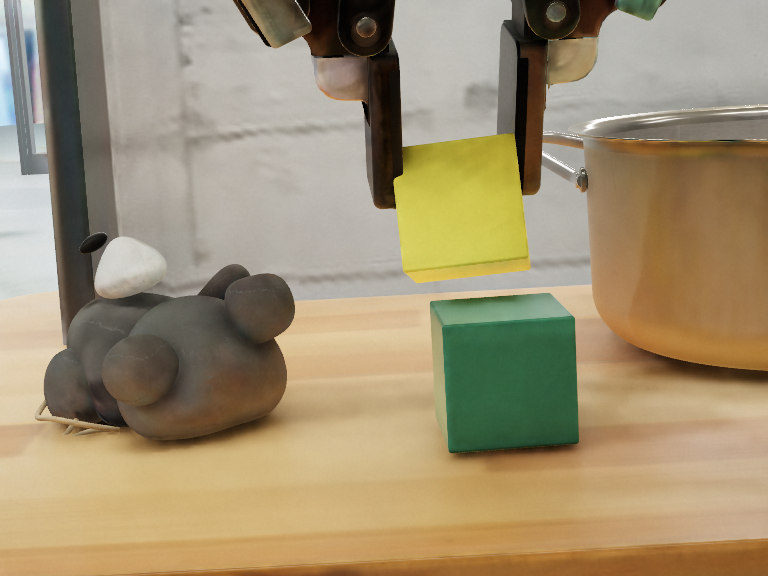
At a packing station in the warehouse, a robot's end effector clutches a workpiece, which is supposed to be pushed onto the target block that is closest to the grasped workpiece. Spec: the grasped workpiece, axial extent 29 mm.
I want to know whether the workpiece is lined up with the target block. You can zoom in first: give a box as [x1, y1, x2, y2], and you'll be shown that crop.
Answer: [360, 70, 710, 420]
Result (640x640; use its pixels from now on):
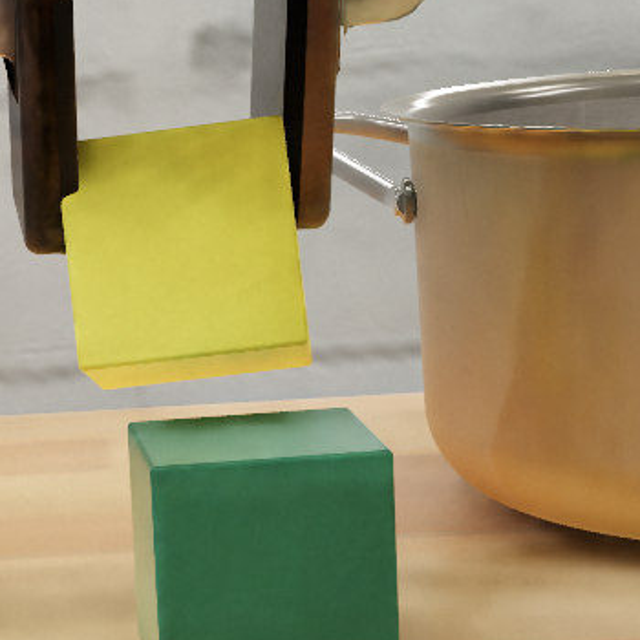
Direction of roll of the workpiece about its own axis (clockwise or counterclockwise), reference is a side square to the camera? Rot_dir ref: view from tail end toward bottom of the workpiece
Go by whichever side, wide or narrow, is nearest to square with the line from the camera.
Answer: Clockwise
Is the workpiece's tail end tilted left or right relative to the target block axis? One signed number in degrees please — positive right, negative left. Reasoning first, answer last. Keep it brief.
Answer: Bottom at (200, 368)
20 mm back along its center line: (183, 217)
If it were straight, that would be at (193, 215)
The difference has a component of 10.2 px left
At about 7.7 px/mm, that's 10.2 / 7.7 = 1.3 mm
Its tail end leans asin(1.3 / 20) = 4° that way, so its bottom points right
=> -4
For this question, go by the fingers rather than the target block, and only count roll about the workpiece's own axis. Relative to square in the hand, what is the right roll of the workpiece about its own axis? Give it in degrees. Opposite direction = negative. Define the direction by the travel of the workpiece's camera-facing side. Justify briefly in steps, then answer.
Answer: Across its bottom, its midline runs from (90, 381) to (311, 355)
Square in the fingers, that would run from (90, 379) to (309, 357)
So it's rolled about 10° left
=> -10
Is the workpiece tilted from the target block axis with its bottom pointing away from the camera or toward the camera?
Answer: Toward
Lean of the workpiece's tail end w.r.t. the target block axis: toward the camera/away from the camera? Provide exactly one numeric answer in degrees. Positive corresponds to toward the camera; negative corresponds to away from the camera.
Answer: -16
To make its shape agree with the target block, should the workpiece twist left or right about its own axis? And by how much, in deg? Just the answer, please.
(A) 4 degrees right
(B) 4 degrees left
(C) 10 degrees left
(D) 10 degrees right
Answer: D
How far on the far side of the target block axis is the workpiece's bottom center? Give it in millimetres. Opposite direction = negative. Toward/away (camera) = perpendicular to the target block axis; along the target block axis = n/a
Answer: 16.4
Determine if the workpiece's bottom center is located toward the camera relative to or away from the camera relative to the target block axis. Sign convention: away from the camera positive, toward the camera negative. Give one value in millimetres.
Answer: 16.4
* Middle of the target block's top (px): (254, 435)
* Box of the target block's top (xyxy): [125, 405, 395, 467]
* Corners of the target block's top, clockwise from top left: (125, 420), (350, 405), (395, 450), (149, 467)
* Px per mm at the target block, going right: 8.1
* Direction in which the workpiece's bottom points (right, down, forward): [0.10, 0.99, -0.10]
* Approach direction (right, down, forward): [0.06, 0.98, 0.18]
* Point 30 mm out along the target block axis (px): (244, 194)
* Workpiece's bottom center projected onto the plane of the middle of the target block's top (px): (202, 412)
